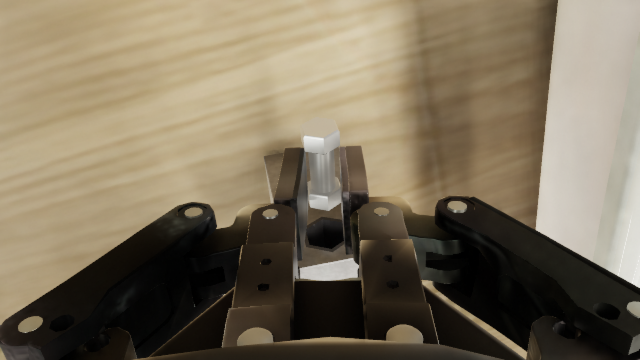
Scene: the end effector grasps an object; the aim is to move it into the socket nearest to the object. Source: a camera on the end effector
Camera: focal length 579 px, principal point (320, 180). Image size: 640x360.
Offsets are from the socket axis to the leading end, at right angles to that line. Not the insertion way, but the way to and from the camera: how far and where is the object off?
6.7 mm too far from the camera
